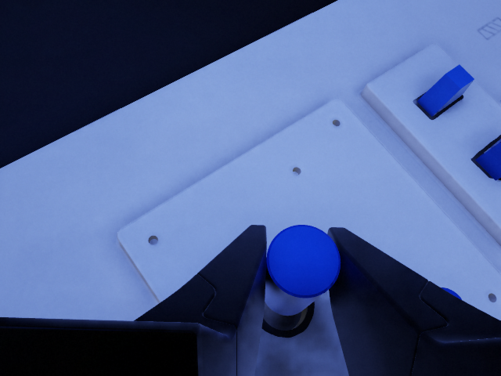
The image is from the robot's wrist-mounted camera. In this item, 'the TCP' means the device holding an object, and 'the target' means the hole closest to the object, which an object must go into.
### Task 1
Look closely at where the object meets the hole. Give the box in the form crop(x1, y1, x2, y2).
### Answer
crop(230, 210, 390, 370)
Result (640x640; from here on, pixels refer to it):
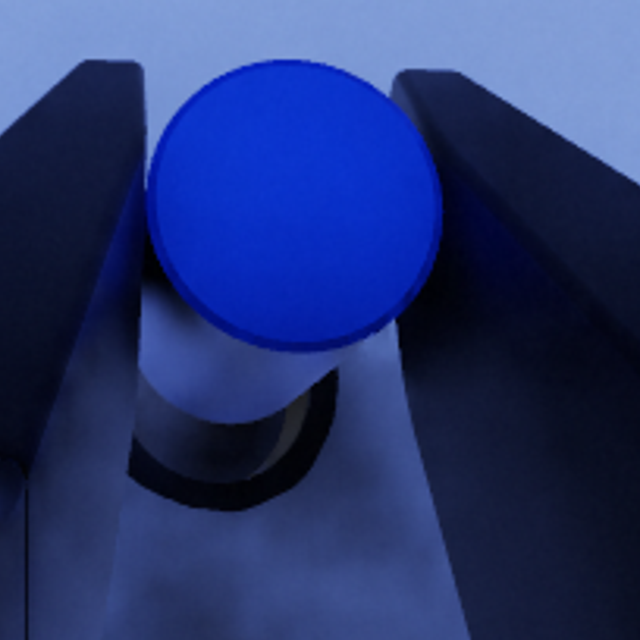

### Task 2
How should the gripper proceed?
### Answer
Tilt the object's back end 9 degrees right and 3 degrees up in the image, pivoting on its leading end. Move the object 1.2 mm right and 3.1 mm down in the image. Then push it straight in.

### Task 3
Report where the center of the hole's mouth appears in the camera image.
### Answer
(214, 379)

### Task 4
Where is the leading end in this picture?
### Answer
(226, 321)

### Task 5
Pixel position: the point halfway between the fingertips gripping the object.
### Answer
(240, 141)

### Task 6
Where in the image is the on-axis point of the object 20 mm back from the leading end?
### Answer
(246, 283)

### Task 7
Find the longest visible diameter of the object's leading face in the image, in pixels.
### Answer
203

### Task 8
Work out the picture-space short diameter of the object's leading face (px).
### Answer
195

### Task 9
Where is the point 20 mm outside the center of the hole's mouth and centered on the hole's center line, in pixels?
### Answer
(272, 339)

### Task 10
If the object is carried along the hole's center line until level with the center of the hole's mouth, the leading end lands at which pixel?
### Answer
(200, 342)

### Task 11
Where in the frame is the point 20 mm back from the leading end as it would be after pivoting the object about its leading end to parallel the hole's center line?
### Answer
(290, 271)
